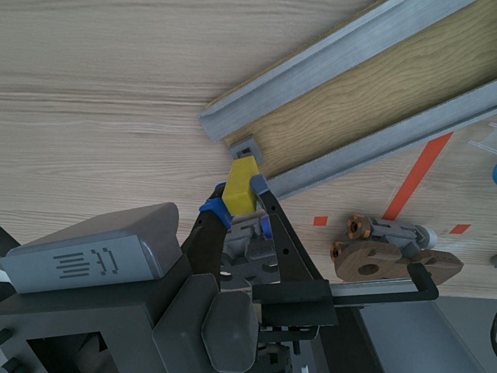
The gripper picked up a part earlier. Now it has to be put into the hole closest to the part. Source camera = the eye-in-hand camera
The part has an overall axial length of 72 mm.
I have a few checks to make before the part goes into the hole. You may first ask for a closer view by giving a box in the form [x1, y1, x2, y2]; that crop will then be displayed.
[200, 110, 300, 210]
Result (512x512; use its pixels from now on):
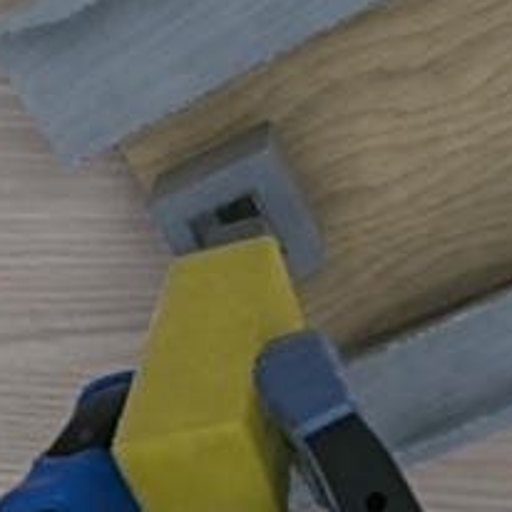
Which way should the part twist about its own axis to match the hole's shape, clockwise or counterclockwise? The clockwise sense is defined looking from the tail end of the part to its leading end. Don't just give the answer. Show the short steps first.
Across its leading end, its midline runs from (221, 249) to (273, 236)
Matched to the hole, that would run from (223, 252) to (271, 232)
So it's rolled about 10° clockwise
Answer: Counterclockwise
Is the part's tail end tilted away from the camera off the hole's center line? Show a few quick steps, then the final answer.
If it were straight, the part would be seen about 25° from end-on
It's seen about 28° from end-on
Its tail end leans 28 - 25 = 3° away from the camera, so its leading end points toward the camera
Answer: Yes
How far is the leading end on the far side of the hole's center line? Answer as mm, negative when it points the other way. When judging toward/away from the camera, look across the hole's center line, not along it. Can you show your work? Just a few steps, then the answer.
Leading end at (247, 242), hole at (236, 236)
Gap along the axis ≈ 6.5 mm
Pushed straight in, it lands at (248, 229)
Its miss has a component of 8.9 px toward the camera
Scale that way ≈ 4.49 px/mm
Offset = 8.9 / 4.49 = 2.0 mm
Answer: -2.0
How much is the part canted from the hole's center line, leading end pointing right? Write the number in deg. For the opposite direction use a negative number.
2
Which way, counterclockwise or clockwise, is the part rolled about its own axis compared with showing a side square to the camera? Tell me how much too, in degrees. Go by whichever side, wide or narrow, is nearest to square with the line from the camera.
28 degrees counterclockwise
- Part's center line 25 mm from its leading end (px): (234, 309)
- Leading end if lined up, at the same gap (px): (234, 250)
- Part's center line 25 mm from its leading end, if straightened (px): (239, 303)
